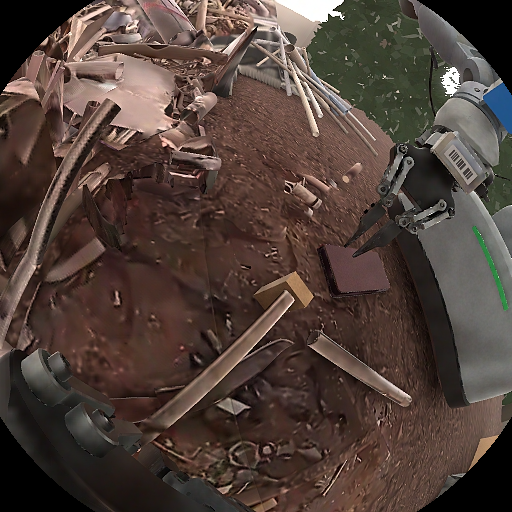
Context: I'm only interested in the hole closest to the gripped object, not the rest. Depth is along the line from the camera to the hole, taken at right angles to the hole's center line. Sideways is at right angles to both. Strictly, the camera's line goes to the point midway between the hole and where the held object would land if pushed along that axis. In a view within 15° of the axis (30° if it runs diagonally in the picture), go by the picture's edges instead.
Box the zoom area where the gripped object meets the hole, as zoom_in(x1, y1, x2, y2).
zoom_in(240, 260, 340, 360)
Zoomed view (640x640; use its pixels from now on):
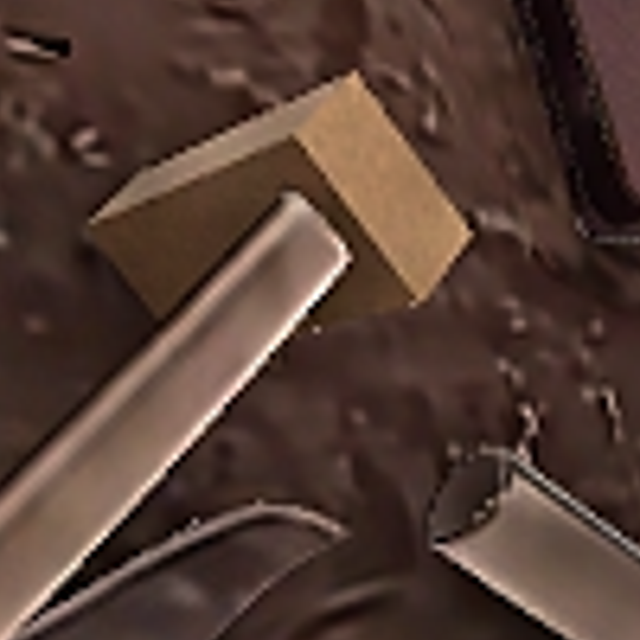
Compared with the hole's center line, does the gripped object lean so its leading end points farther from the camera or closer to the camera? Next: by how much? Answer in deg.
0.7 degrees farther
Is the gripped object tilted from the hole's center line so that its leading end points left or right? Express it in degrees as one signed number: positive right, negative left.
0.5
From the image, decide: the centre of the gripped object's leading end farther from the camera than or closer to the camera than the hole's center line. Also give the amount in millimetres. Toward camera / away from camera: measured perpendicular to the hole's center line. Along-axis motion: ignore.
1 mm closer
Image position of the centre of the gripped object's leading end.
(317, 225)
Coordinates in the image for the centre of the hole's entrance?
(313, 219)
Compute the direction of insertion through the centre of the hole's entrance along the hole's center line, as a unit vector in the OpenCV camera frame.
[0.62, -0.48, 0.62]
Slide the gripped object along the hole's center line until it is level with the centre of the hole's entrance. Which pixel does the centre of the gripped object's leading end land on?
(320, 221)
